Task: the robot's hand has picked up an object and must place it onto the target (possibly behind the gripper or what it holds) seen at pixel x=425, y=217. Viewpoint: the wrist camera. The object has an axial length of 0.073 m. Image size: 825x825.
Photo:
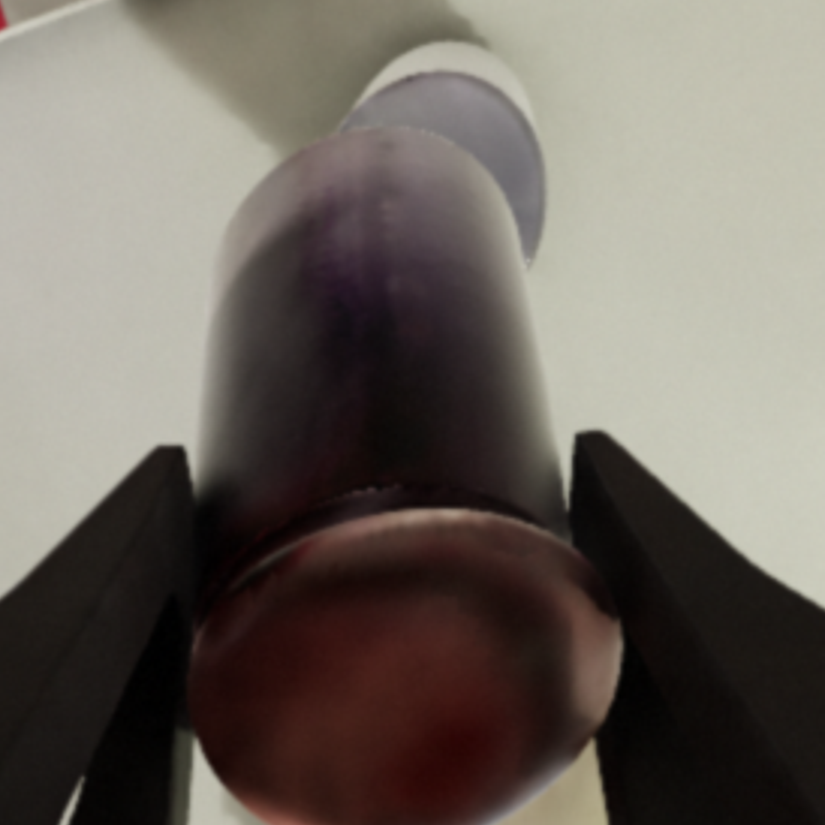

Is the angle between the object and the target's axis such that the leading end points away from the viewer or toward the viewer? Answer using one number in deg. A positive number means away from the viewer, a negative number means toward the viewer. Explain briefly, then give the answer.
Leading end at [362, 296]
50 mm back along its center line: [379, 583]
If it were straight, that would be at [304, 474]
The difference has a component of 97.2 px away from the viewer
At about 9.17 px/mm, that's 97.2 / 9.17 = 10.6 mm
Its tail end leans asin(10.6 / 50) = 12° that way, so its leading end points toward the viewer
So: -12
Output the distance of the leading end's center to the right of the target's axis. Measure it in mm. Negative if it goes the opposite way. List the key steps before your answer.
Leading end at [362, 296], target at [425, 217]
Gap along the axis ≈ 42.6 mm
Pushed straight on, it lands at [389, 213]
Its miss has a component of 35.9 px to the left
Scale that way ≈ 6.09 px/mm
Offset = 35.9 / 6.09 = 5.9 mm
So: -5.9
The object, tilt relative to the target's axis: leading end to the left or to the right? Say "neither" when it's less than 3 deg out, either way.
Left
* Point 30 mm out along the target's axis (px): [414, 272]
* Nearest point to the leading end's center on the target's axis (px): [408, 301]
